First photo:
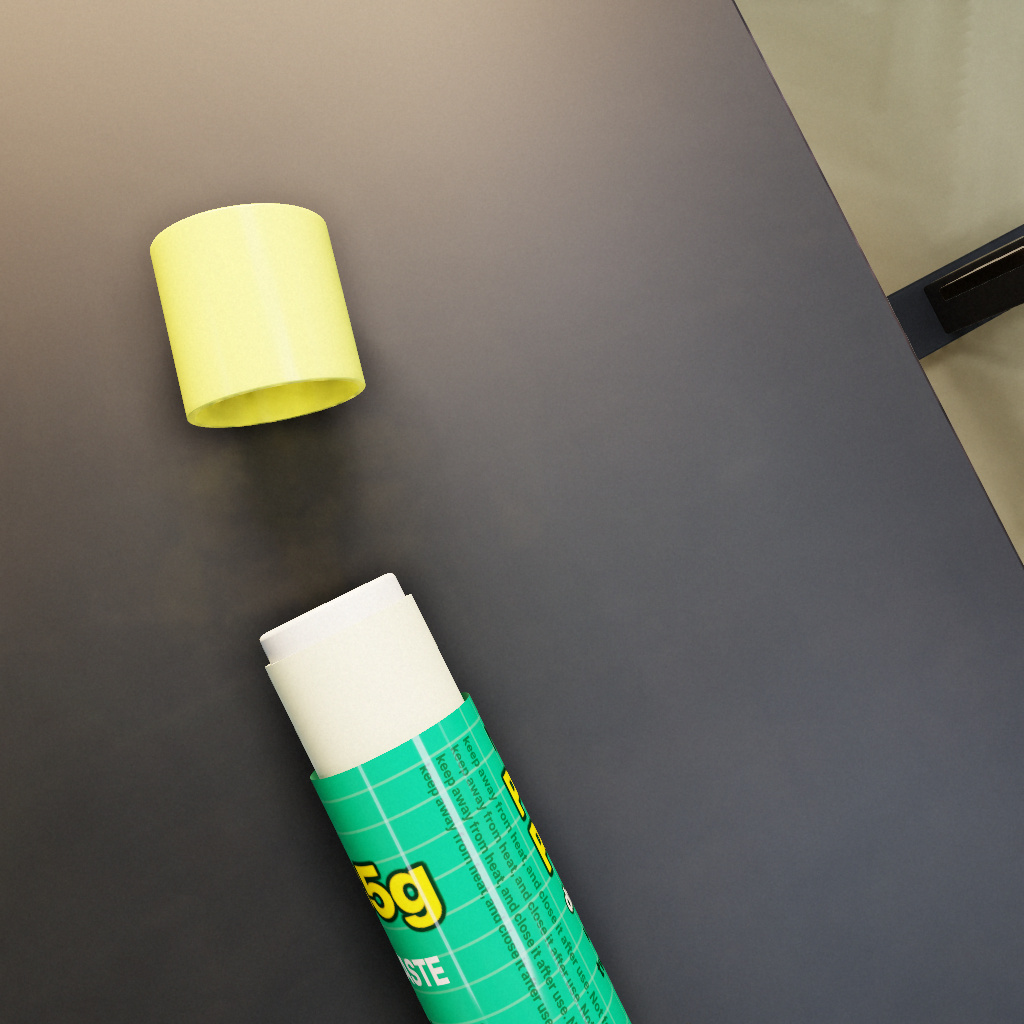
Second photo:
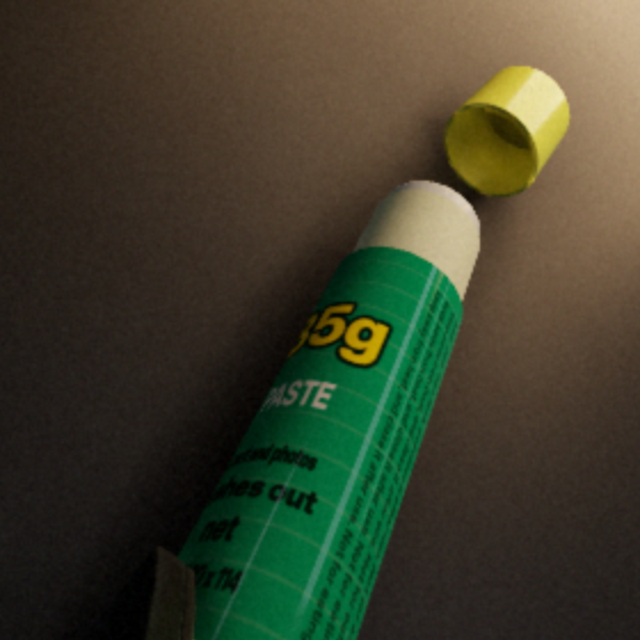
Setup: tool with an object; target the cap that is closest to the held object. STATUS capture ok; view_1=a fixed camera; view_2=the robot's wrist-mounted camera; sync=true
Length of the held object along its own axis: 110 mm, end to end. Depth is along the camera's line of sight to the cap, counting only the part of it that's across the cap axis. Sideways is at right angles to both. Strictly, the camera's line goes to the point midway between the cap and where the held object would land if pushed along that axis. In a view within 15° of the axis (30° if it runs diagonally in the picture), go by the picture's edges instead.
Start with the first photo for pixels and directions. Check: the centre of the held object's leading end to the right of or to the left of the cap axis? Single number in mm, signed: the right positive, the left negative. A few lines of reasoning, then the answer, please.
Leading end at (326, 603), cap at (278, 404)
Gap along the axis ≈ 34.9 mm
Pushed straight in, it lands at (279, 404)
Its miss has a component of 1.0 px to the right
Scale that way ≈ 6.0 px/mm
Offset = 1.0 / 6.0 = 0.2 mm
So: 0.2
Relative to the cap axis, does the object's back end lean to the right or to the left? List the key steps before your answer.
Leading end at (326, 603)
50 mm back along its center line: (457, 869)
If it were straight, that would be at (394, 894)
The difference has a component of 66.7 px to the right
At about 6.06 px/mm, that's 66.7 / 6.06 = 11.0 mm
Its back end leans asin(11.0 / 50) = 13° that way, so its leading end points to the left
So: right
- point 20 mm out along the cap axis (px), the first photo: (305, 518)
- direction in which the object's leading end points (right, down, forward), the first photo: [-0.44, -0.90, 0.01]
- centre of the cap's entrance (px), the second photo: (489, 151)
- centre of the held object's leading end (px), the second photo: (432, 219)
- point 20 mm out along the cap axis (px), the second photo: (458, 187)
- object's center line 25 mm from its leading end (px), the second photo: (397, 299)
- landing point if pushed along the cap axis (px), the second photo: (489, 152)
